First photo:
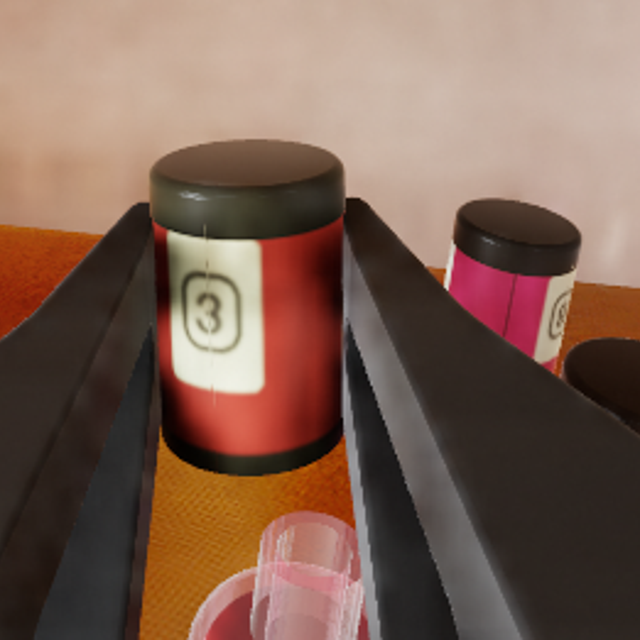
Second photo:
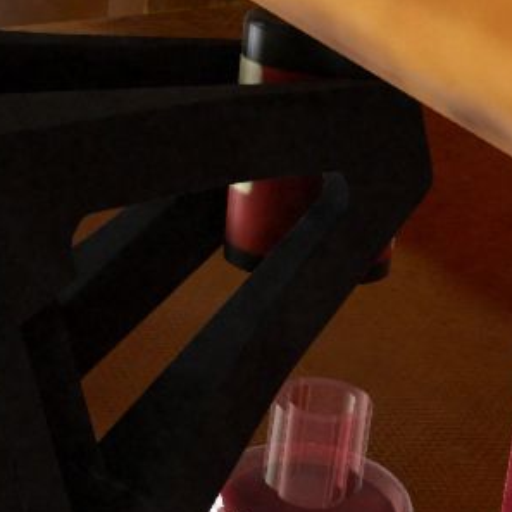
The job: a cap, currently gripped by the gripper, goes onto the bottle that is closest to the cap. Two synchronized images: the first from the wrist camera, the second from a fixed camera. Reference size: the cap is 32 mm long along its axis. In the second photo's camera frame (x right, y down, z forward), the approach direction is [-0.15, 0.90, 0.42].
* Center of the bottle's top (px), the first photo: (314, 549)
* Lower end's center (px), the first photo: (253, 422)
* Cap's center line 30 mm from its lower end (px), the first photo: (247, 176)
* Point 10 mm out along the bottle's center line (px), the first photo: (325, 477)
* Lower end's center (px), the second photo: (306, 262)
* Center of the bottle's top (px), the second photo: (322, 399)
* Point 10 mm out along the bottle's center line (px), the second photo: (332, 329)
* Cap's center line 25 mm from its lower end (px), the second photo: (326, 72)
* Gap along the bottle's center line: 15.3 mm
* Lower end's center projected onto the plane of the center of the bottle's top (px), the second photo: (293, 368)
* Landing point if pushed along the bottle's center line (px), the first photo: (239, 533)

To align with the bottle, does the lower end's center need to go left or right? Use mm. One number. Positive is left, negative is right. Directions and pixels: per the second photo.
-4.3

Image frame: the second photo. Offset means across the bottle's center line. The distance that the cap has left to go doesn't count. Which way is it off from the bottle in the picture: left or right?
Left

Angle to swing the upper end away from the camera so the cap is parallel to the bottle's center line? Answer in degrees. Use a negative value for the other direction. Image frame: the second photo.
-9

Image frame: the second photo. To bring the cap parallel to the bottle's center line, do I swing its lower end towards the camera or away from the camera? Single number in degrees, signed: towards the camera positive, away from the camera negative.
-9

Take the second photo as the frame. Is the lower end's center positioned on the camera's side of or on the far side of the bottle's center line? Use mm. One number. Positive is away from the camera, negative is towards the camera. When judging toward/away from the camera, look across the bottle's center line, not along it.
8.1

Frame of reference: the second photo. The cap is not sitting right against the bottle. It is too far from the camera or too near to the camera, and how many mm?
Too far from the camera, by 8.1 mm.

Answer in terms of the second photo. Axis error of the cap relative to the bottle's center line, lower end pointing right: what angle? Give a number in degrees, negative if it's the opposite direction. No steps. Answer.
1
